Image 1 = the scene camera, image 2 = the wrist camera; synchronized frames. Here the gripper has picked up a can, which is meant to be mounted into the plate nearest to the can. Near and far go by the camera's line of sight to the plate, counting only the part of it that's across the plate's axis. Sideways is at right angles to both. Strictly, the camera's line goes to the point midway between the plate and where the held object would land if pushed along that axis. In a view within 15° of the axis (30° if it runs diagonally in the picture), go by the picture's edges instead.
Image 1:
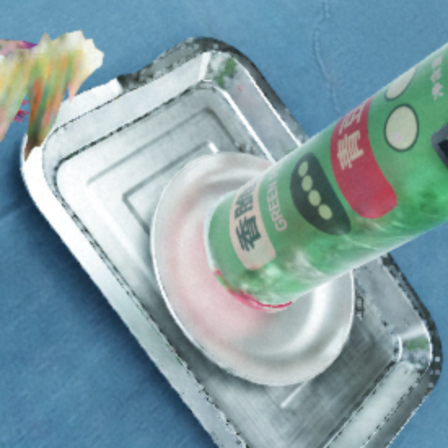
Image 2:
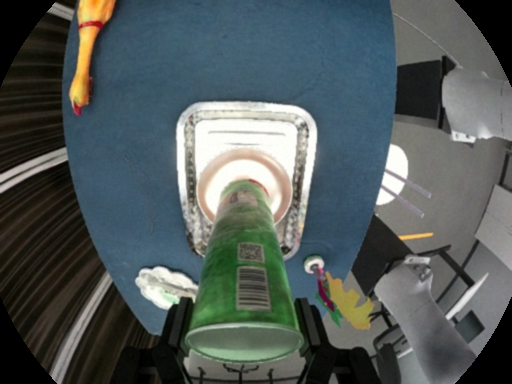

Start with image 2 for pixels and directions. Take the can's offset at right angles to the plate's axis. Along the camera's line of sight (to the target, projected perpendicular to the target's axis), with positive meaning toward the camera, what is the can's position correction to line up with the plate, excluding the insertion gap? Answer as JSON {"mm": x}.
{"mm": 7.6}
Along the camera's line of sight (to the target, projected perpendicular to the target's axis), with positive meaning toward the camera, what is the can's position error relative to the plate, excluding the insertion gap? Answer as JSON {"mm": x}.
{"mm": -7.6}
